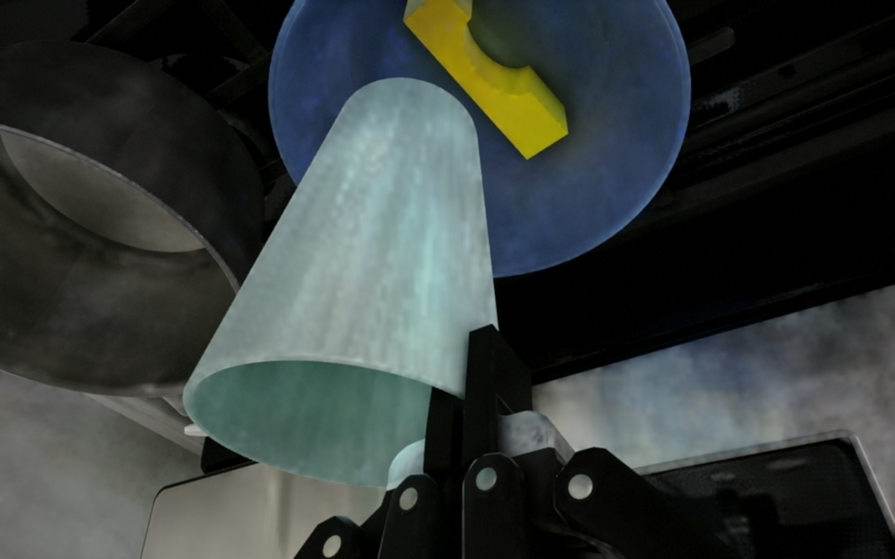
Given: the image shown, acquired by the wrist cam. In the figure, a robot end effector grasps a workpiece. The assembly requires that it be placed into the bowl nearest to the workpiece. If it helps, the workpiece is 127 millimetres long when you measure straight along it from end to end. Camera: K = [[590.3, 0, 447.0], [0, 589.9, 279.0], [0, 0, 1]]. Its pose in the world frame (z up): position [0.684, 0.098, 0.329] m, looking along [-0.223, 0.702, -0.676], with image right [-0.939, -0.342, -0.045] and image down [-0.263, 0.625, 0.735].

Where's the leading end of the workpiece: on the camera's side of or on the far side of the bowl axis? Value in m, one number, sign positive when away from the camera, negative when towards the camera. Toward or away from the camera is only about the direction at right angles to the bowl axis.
-0.0018
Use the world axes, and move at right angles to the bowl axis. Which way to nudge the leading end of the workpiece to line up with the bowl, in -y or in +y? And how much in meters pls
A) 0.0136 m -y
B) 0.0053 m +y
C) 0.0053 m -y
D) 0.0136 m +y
C
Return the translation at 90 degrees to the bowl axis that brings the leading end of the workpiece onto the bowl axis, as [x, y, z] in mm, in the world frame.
[-26.5, -5.3, 0.0]
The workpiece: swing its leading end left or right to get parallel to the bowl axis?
left
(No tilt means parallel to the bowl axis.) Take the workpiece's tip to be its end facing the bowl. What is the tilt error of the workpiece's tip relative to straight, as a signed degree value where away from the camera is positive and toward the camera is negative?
-6.2°
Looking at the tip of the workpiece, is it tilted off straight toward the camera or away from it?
Toward
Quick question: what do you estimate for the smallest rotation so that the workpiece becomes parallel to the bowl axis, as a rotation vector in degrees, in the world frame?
[7, 0, 0]
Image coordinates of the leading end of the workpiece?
[408, 134]
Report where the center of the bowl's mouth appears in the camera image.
[474, 138]
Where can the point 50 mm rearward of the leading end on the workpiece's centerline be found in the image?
[390, 226]
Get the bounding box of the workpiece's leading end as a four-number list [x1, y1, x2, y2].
[341, 75, 475, 183]
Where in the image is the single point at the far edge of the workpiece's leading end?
[407, 182]
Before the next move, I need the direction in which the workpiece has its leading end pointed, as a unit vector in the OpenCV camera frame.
[0.09, -0.80, 0.59]
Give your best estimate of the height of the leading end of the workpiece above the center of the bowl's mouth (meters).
0.0038 m
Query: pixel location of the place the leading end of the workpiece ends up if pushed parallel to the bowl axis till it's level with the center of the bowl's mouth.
[409, 128]
